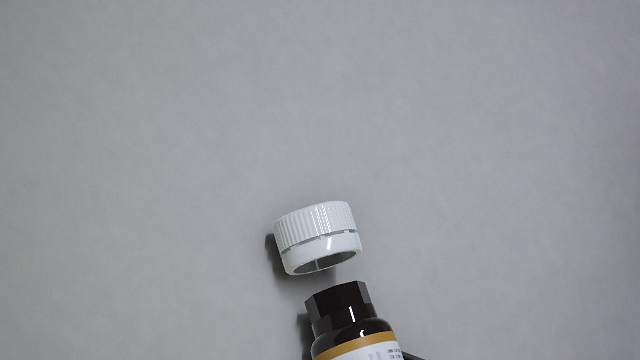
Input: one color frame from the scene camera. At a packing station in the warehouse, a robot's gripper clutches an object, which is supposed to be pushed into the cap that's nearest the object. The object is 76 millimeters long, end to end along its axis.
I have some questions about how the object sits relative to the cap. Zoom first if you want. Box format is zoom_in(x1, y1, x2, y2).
zoom_in(220, 190, 390, 360)
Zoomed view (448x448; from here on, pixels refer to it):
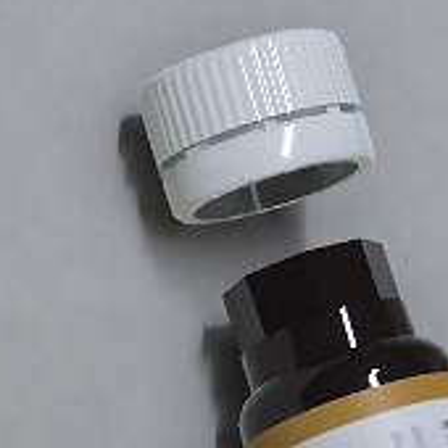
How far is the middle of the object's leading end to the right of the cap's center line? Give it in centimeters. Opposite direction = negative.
0.01
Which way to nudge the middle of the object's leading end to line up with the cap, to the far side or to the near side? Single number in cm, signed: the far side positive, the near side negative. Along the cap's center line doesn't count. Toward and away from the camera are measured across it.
0.03
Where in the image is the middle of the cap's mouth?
(275, 190)
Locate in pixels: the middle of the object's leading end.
(301, 268)
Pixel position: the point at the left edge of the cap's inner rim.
(192, 216)
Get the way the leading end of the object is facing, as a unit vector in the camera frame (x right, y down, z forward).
[-0.32, -0.92, 0.23]
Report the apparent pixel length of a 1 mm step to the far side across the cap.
1.6
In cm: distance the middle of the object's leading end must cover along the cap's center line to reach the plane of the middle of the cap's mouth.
0.89 cm
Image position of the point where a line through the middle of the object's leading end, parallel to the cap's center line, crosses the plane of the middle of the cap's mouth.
(277, 189)
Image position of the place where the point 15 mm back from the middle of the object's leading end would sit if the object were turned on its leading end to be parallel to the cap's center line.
(342, 402)
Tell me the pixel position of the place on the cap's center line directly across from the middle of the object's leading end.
(300, 269)
